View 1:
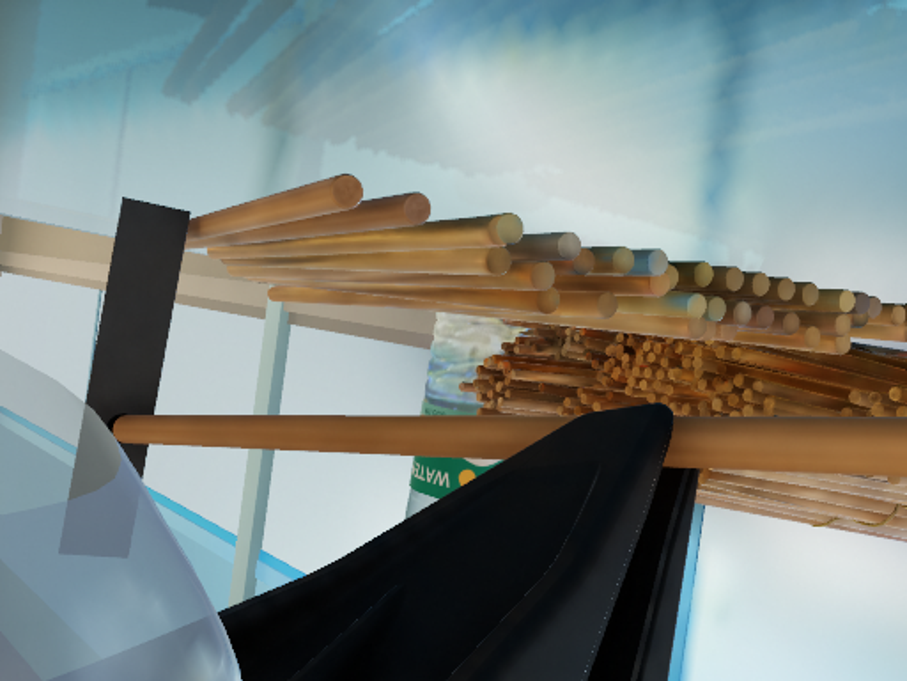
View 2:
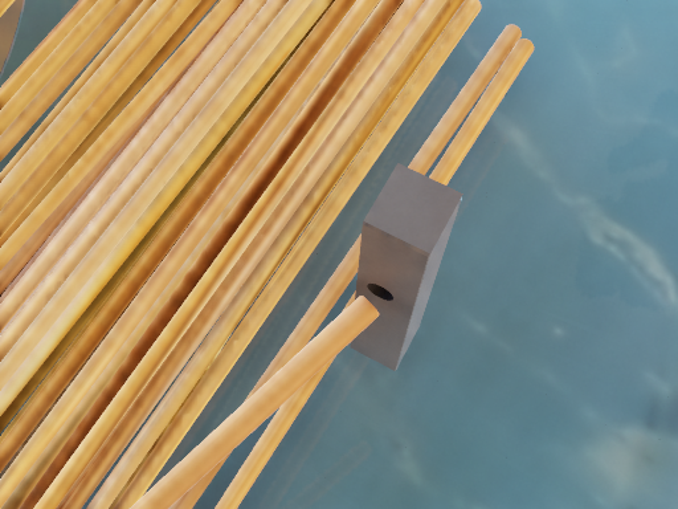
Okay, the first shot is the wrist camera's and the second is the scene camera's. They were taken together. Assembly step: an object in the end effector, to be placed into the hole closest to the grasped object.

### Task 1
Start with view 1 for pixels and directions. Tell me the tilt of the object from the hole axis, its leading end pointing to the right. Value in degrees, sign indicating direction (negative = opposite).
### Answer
-21
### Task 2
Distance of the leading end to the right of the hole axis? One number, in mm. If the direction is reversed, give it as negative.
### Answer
1
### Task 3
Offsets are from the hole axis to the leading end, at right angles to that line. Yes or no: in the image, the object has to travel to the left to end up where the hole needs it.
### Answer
Yes
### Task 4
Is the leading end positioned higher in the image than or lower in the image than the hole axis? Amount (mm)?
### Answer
1 mm higher
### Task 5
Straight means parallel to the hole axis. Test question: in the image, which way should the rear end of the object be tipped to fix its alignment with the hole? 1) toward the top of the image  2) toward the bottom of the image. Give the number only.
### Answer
2
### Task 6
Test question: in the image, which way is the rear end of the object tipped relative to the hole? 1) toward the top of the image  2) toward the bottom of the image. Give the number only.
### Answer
1
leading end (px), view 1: [125, 429]
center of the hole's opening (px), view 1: [122, 428]
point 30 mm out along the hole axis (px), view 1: [124, 451]
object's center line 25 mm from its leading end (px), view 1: [169, 430]
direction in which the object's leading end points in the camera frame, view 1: [-0.69, 0.07, 0.72]
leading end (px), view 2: [370, 304]
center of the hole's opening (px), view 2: [380, 292]
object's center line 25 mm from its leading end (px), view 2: [300, 369]
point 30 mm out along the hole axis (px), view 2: [325, 390]
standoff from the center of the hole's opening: 4 mm
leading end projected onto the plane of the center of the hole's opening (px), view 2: [377, 291]
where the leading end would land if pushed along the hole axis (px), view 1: [125, 426]
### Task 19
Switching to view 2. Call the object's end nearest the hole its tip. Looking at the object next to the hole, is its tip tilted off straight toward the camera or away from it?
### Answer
Its tip is tilted off toward the camera.
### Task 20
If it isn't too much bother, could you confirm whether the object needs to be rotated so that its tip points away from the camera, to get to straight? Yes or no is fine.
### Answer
Yes
